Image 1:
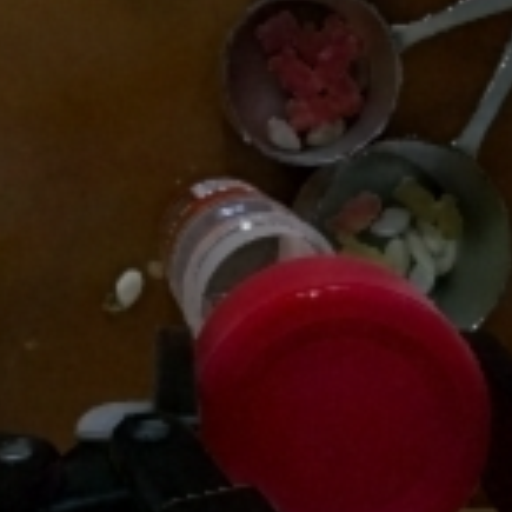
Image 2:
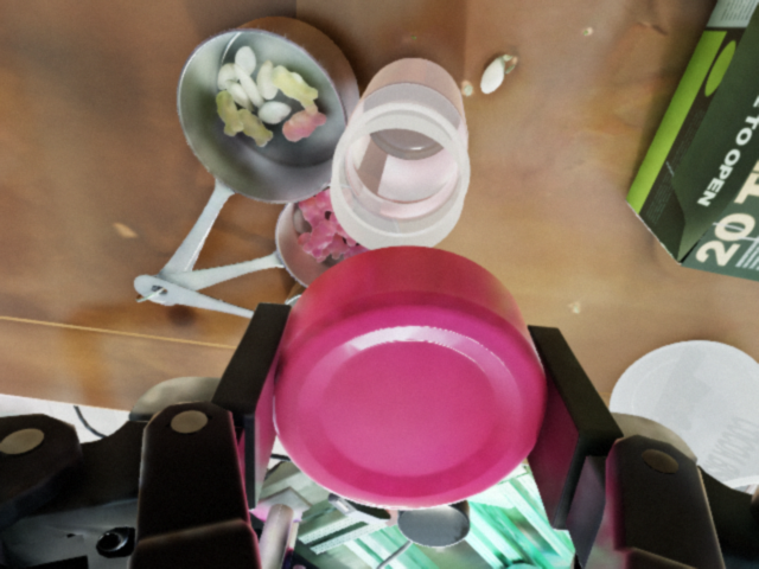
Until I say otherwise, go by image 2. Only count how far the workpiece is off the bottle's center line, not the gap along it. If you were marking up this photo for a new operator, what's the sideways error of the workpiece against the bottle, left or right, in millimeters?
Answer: Right, 7.8 mm

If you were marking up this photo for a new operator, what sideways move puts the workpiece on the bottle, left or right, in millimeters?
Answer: Left, 7.8 mm

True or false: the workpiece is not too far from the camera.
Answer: False

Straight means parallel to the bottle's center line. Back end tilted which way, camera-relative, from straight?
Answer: Toward the camera.

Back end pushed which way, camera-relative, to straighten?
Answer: Away from the camera.

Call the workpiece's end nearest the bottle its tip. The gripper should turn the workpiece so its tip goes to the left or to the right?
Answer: So the tip goes to the right.

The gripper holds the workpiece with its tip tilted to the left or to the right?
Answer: The tip is tilted to the left.

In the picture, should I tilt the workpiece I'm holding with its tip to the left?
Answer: No
